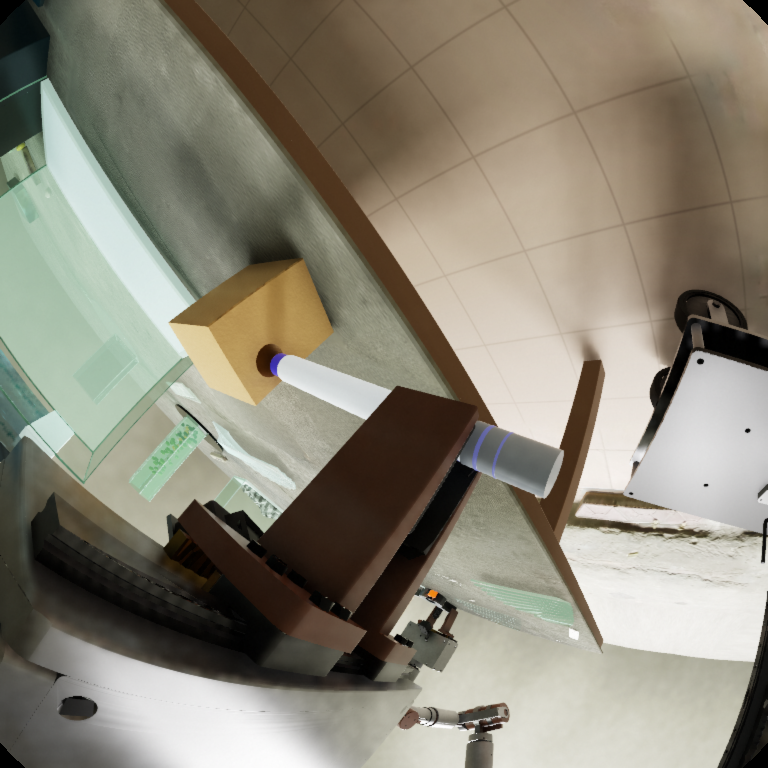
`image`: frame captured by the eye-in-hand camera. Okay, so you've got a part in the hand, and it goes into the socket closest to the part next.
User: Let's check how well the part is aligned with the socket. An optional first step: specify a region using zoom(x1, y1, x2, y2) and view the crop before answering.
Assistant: zoom(210, 270, 360, 420)
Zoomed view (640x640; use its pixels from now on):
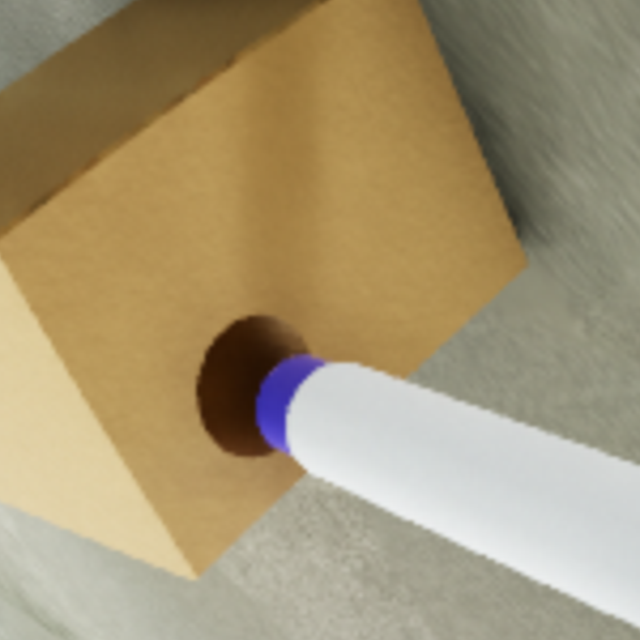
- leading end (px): [297, 403]
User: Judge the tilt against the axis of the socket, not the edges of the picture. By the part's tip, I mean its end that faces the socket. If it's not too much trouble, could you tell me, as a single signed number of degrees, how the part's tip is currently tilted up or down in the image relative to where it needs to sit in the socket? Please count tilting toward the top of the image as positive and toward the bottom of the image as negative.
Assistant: +6°
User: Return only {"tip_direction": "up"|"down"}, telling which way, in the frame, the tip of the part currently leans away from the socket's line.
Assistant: {"tip_direction": "up"}
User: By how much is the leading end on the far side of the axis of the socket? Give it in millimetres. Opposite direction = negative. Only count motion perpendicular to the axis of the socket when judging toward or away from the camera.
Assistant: 3
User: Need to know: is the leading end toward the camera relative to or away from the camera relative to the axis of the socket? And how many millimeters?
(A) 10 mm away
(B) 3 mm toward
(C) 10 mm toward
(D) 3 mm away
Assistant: D
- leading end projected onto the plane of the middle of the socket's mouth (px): [278, 399]
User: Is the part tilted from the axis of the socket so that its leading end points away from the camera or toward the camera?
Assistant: away
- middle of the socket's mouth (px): [257, 386]
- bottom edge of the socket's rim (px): [241, 458]
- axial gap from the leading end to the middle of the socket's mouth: 4 mm
